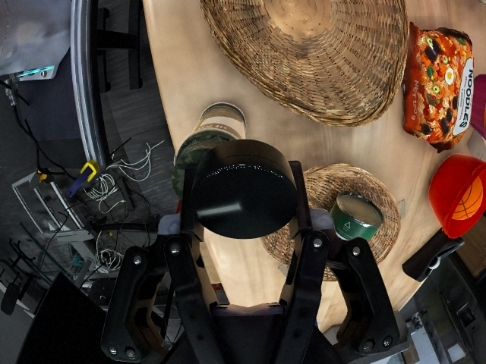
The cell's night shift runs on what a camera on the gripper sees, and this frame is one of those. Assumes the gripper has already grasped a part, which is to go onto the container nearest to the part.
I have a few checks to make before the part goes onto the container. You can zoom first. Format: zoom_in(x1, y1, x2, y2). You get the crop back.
zoom_in(100, 30, 360, 290)
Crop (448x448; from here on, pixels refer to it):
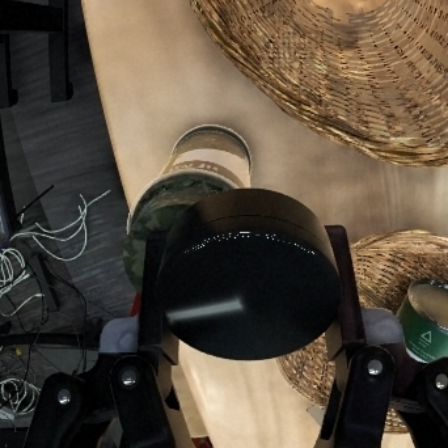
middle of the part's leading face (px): [248, 260]
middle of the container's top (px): [185, 264]
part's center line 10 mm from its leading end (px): [248, 283]
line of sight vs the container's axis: 32°
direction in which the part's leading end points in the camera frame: [0.00, -0.64, 0.77]
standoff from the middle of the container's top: 5.5 mm
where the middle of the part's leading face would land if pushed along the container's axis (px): [247, 251]
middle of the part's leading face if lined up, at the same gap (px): [182, 273]
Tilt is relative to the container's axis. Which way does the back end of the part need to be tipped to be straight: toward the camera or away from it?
The back end needs to be tipped toward the camera.
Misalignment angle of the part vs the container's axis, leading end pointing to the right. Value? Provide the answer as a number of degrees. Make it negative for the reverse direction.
-1
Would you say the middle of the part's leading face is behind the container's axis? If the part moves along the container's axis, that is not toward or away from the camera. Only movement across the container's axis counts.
no
